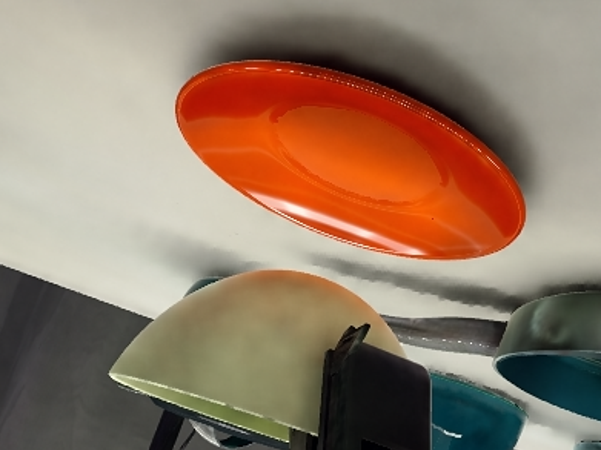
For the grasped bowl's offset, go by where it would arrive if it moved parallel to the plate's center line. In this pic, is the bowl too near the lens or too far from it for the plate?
Too near

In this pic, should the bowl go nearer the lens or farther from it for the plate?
Farther

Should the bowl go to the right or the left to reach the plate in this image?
The left
